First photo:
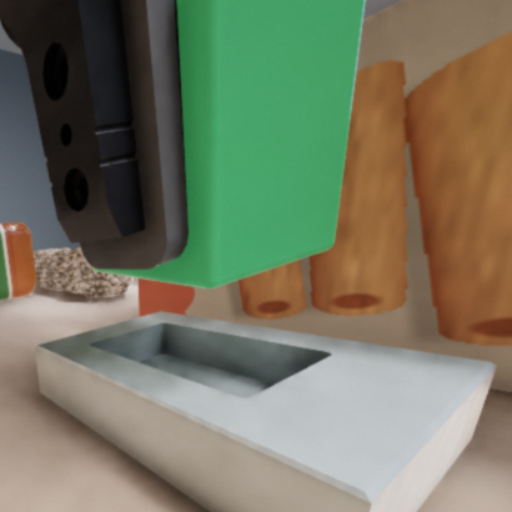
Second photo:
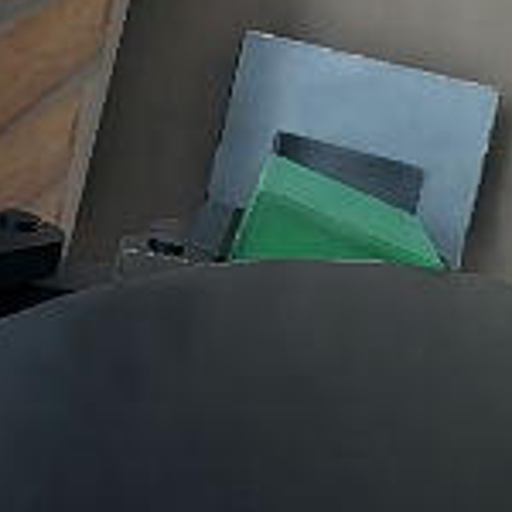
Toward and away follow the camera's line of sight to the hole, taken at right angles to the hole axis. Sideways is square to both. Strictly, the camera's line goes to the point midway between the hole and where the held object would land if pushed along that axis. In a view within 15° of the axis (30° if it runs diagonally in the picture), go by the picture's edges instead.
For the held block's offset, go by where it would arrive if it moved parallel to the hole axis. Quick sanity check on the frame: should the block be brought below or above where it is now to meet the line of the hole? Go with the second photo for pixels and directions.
Above
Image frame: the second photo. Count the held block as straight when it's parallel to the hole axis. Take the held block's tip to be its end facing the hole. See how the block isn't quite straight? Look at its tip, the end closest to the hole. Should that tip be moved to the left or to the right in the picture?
Right
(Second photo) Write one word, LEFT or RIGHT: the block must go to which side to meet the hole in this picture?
RIGHT
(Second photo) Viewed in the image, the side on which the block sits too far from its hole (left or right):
Left
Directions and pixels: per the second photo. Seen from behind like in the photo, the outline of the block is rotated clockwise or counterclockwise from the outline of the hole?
clockwise
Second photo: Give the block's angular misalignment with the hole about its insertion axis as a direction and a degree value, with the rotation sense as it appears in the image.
clockwise 10 deg
